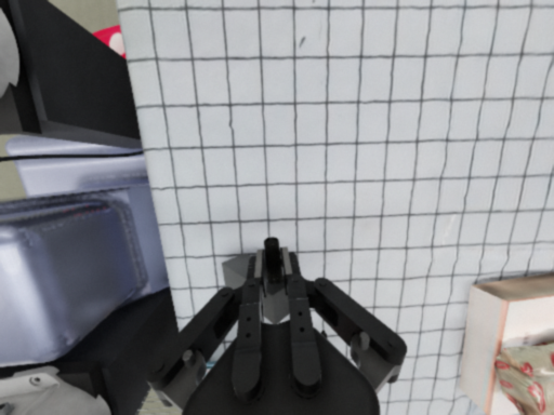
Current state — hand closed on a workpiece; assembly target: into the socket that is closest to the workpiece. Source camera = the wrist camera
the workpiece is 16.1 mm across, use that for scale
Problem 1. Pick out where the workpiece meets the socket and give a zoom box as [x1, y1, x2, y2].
[230, 200, 340, 310]
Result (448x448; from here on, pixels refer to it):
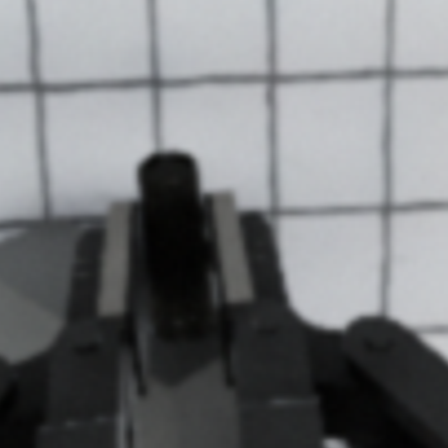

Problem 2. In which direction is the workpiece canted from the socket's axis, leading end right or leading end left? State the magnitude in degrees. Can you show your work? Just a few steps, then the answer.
Leading end at (183, 318)
30 mm back along its center line: (172, 216)
If it were straight, that would be at (173, 204)
The difference has a component of 1.9 px left
At about 4.33 px/mm, that's 1.9 / 4.33 = 0.4 mm
Its rear end leans asin(0.4 / 30) = 1° that way, so its leading end points right
Answer: 1° right

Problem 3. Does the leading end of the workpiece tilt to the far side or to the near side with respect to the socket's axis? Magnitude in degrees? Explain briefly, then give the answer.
If it were straight, the workpiece would be seen about 58° from end-on
It's seen about 48° from end-on
Its rear end leans 58 - 48 = 10° to the near side, so its leading end points to the far side
Answer: 10° to the far side

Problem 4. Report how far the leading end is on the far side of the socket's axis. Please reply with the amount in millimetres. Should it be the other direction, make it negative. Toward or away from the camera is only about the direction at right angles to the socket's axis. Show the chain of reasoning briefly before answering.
Leading end at (183, 318), socket at (183, 321)
Gap along the axis ≈ 5.1 mm
Pushed straight in, it lands at (185, 337)
Its miss has a component of 15.7 px to the near side
Scale that way ≈ 2.32 px/mm
Offset = 15.7 / 2.32 = 6.8 mm
Answer: -6.8
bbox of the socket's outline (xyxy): [148, 301, 219, 342]
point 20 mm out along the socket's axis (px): (177, 249)
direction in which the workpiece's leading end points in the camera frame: [0.08, 0.92, 0.38]
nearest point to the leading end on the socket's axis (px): (182, 303)
